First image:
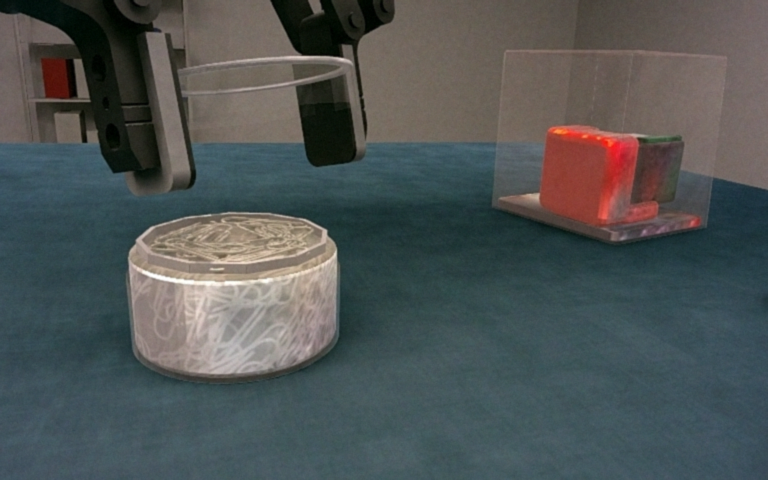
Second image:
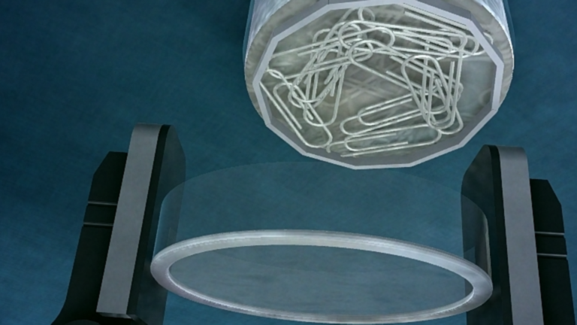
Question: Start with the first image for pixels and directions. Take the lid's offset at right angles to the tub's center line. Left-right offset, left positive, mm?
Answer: -6 mm

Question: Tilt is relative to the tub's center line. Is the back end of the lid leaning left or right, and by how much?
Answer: Left, 8°

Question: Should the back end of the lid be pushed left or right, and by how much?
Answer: Right, 8°

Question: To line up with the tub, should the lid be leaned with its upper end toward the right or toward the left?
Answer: Its upper end should be leaned toward the right.

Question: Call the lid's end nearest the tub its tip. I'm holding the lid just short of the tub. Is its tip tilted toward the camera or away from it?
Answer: Toward the camera.

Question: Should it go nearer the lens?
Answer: Yes
